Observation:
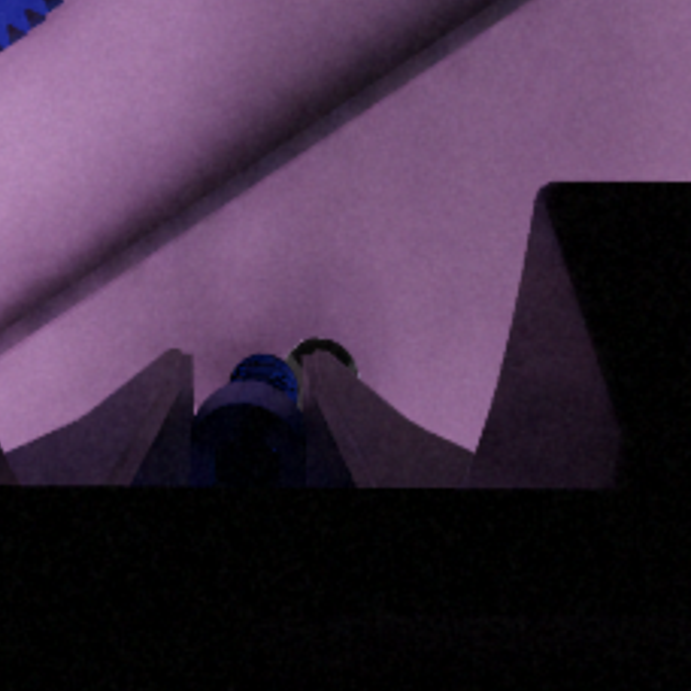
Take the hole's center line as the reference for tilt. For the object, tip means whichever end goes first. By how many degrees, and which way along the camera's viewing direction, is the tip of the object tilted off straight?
5° away from the camera

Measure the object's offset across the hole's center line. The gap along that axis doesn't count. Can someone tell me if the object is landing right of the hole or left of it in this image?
It's landing left of it.

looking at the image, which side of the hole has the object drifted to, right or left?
left

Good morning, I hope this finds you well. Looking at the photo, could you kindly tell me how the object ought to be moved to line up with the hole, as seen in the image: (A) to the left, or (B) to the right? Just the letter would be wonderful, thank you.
B
